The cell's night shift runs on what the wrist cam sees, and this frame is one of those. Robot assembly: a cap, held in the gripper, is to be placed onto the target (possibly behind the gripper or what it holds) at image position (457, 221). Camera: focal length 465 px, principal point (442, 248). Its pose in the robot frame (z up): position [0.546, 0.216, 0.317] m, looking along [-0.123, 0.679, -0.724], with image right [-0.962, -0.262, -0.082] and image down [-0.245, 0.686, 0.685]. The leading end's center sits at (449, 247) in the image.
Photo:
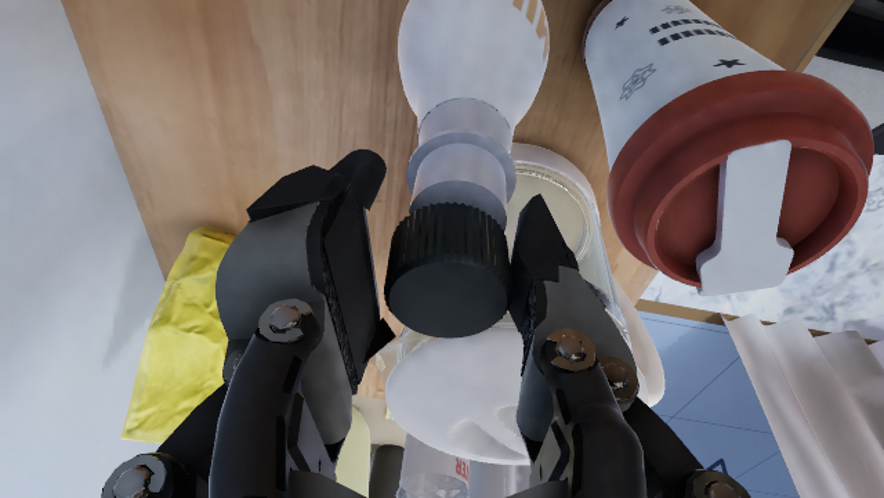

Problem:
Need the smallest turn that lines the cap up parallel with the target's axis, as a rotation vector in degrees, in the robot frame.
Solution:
[-1, 3, 0]
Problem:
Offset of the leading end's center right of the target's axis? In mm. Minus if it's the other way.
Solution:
-1.5
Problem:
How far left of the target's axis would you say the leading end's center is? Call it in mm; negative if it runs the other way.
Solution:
1.5
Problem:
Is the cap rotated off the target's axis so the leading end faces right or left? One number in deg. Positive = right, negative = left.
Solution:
-3.2
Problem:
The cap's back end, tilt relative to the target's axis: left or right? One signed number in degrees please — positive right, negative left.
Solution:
3.2
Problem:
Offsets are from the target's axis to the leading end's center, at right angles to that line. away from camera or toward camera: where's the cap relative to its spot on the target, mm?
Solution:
away from camera, 7.2 mm
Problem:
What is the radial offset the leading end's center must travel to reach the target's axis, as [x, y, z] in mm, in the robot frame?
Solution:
[0.1, -7.4, 0.0]
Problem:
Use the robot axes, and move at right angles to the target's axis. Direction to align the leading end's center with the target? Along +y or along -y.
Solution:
-y
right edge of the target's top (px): (506, 225)
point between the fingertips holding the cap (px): (450, 216)
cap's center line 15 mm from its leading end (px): (448, 289)
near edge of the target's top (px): (461, 180)
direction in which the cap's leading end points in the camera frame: [0.03, -0.69, 0.72]
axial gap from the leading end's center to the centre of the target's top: 2.8 mm
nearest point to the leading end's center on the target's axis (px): (456, 228)
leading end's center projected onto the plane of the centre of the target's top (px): (449, 240)
